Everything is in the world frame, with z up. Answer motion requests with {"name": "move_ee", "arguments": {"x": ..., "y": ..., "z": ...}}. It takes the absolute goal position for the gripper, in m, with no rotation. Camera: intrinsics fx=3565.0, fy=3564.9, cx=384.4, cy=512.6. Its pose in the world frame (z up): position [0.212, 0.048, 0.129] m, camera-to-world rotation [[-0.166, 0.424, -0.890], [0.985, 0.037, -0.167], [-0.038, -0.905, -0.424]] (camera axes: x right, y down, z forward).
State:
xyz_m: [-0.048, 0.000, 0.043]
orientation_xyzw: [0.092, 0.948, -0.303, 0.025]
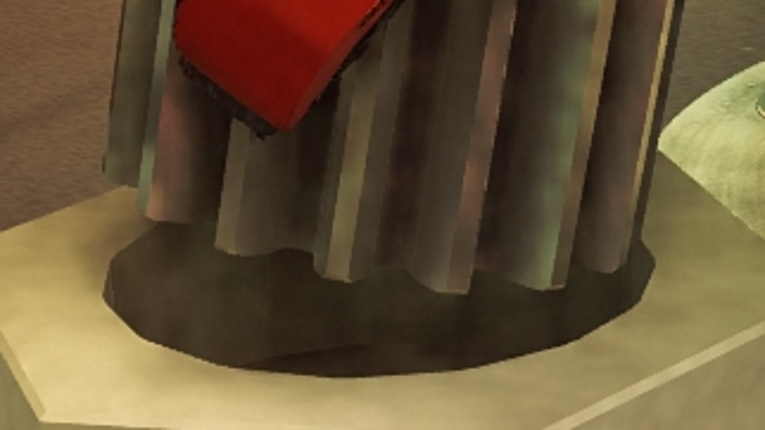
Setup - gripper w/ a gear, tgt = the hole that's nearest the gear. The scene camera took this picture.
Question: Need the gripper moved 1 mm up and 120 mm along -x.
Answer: {"name": "move_ee", "arguments": {"x": -0.168, "y": 0.000, "z": 0.044}}
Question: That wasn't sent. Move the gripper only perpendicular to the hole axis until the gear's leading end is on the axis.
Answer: {"name": "move_ee", "arguments": {"x": -0.048, "y": 0.000, "z": 0.043}}
